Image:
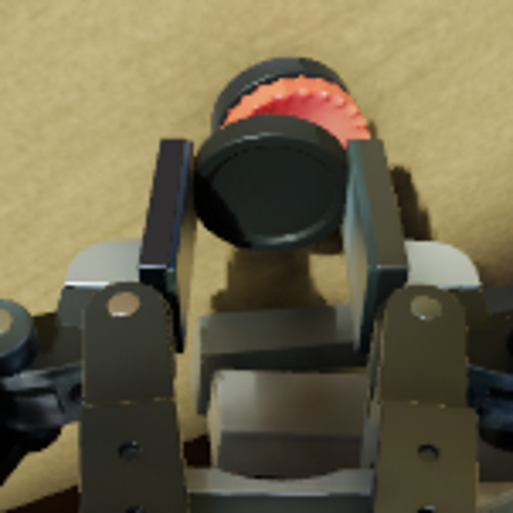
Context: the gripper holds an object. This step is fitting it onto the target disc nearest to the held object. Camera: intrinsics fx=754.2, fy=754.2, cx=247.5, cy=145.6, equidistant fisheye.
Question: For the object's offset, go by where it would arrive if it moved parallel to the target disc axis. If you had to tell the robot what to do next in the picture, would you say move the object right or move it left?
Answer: I'd say move it right.
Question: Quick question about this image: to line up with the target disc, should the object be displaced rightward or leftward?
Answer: It should be displaced rightward.
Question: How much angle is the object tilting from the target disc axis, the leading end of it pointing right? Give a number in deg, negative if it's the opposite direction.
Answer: 12
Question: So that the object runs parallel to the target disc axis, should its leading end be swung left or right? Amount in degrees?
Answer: Left, 12°
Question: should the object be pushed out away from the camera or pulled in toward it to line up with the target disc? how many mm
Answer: pushed out away from the camera, 2.3 mm
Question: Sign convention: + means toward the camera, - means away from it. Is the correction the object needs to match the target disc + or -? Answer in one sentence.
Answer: The correction is -.
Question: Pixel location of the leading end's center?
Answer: (272, 175)
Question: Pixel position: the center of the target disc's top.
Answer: (297, 157)
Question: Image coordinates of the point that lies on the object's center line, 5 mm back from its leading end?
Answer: (272, 193)
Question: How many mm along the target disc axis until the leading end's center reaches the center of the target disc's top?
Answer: 5.6 mm
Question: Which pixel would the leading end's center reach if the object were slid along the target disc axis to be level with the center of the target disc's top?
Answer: (266, 158)
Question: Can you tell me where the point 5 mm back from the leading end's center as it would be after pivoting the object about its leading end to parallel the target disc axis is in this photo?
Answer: (277, 191)
